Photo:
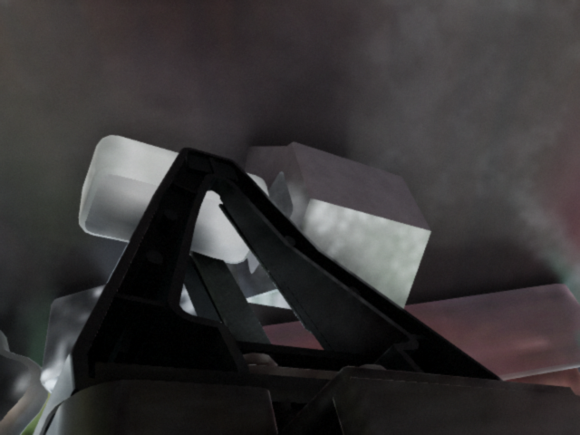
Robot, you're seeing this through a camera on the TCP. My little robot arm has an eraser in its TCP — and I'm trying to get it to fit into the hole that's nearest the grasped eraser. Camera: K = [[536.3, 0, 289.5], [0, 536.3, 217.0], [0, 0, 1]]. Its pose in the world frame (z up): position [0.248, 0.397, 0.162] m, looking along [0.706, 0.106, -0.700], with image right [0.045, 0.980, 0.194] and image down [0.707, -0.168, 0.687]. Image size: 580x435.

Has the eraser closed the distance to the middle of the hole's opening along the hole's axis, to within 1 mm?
Yes
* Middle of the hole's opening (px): (266, 222)
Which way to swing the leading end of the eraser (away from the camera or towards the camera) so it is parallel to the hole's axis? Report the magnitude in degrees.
Away, 0.3°
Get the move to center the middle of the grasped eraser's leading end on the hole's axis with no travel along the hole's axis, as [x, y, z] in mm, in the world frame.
[-2.7, 1.6, 2.6]
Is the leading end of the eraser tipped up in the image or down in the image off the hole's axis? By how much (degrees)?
Down, 0.3°
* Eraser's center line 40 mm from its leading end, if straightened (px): (98, 186)
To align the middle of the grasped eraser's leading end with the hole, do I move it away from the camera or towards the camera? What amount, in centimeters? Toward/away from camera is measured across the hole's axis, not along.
Towards, 0.40 cm
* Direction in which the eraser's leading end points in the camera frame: [0.87, 0.22, 0.45]
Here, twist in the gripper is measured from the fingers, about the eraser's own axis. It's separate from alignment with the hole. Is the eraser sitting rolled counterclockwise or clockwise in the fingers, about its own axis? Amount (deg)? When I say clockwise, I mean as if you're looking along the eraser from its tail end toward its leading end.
Clockwise, 0.9°
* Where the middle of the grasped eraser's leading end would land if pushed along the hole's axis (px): (259, 224)
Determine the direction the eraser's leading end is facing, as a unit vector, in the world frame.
[0.51, 0.86, 0.01]
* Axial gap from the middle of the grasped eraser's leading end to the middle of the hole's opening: 0.06 cm
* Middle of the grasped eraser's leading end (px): (257, 223)
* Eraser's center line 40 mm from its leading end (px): (98, 185)
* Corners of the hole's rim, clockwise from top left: (281, 168), (294, 210), (250, 276), (242, 232)
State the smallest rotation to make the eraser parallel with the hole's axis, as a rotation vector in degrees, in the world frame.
[0, 0, 0]
